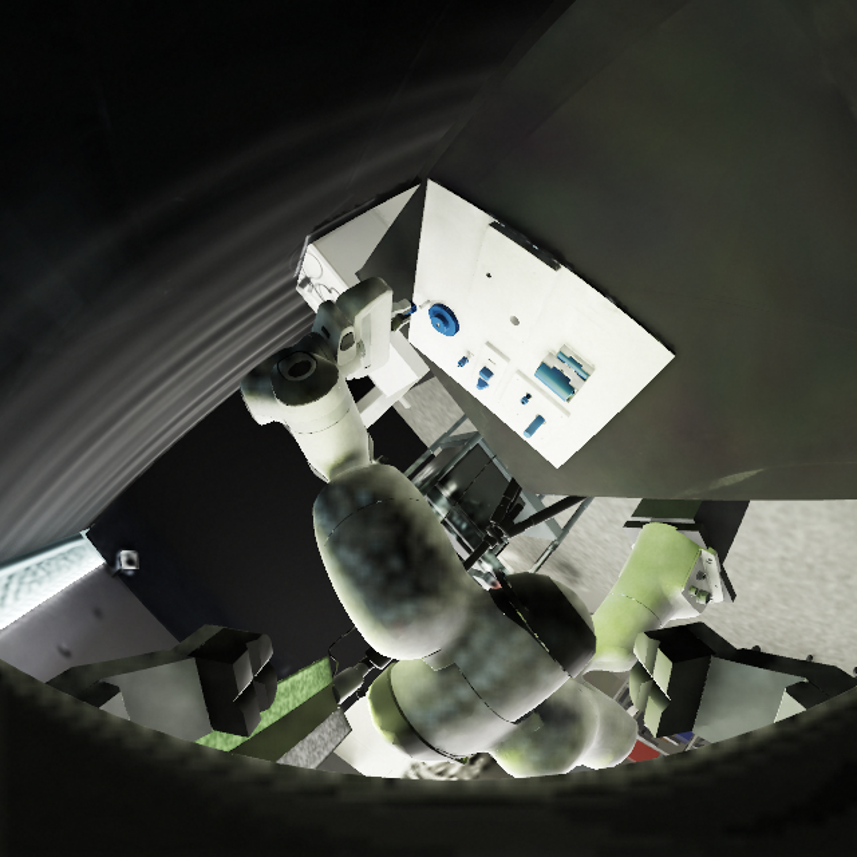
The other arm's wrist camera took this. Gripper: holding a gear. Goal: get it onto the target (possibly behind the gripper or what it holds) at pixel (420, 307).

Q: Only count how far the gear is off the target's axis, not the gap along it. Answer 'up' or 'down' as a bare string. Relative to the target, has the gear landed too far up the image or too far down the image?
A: up
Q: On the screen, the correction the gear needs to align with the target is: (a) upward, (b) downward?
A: (b) downward
